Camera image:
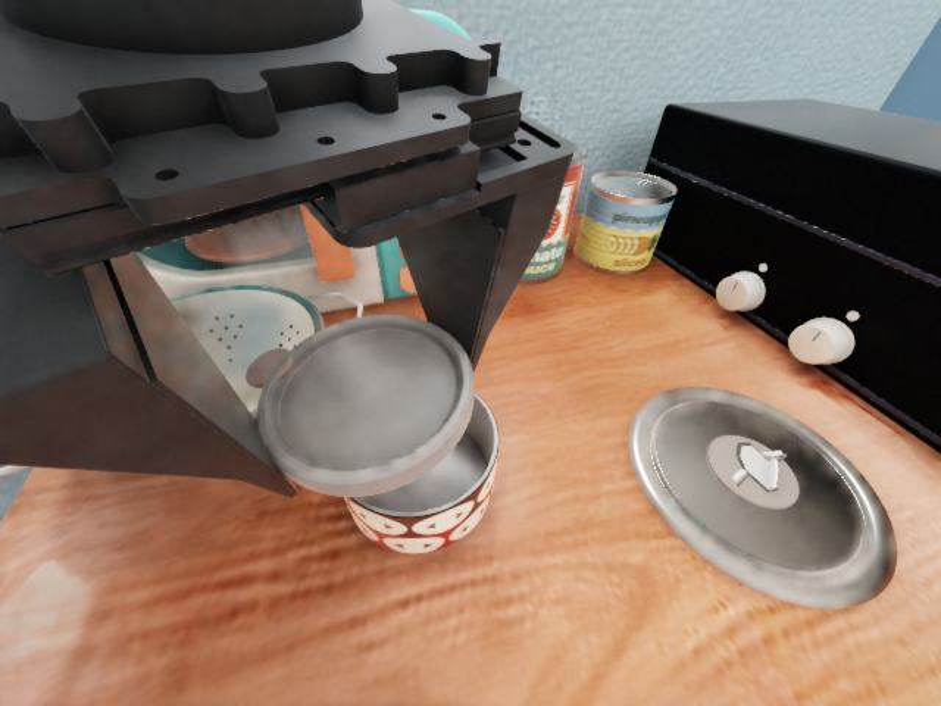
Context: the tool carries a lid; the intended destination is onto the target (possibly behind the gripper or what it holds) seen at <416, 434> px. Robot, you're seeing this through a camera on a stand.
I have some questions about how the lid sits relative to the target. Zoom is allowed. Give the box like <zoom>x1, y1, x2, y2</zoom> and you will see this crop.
<zoom>210, 290, 600, 680</zoom>
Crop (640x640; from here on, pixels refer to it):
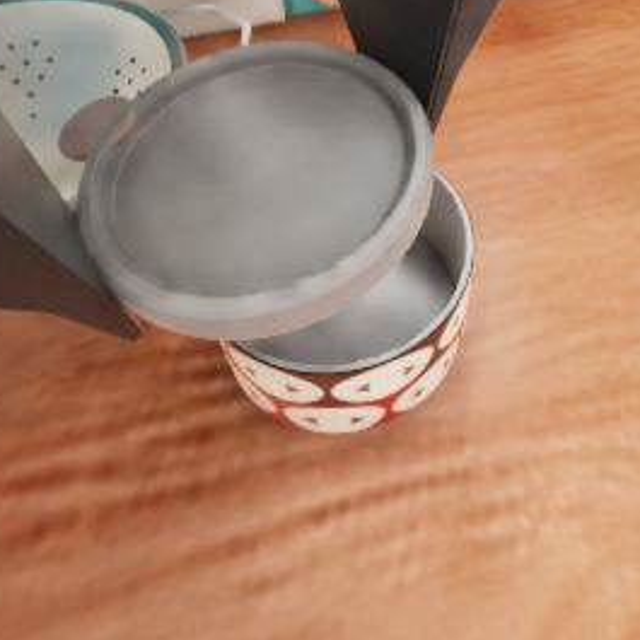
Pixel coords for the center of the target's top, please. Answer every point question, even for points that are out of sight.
(338, 237)
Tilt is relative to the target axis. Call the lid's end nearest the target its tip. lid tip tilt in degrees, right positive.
4
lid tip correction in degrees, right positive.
-4
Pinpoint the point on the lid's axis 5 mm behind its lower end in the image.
(263, 163)
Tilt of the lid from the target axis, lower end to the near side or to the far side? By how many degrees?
2 deg to the far side
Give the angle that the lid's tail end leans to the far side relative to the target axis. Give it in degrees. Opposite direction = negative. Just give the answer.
-2
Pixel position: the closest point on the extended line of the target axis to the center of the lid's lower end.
(330, 173)
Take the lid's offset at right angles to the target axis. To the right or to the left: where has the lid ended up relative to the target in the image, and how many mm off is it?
To the left, 12.3 mm
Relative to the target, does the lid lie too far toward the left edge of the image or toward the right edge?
It lies too far toward the left edge.
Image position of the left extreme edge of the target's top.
(194, 270)
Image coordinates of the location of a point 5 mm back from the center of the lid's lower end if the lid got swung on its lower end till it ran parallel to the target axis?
(264, 162)
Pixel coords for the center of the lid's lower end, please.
(268, 179)
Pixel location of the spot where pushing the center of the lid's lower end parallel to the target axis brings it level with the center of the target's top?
(283, 243)
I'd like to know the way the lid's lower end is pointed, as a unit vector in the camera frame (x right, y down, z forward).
[0.02, 0.70, 0.72]
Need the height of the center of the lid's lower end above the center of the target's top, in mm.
22.4
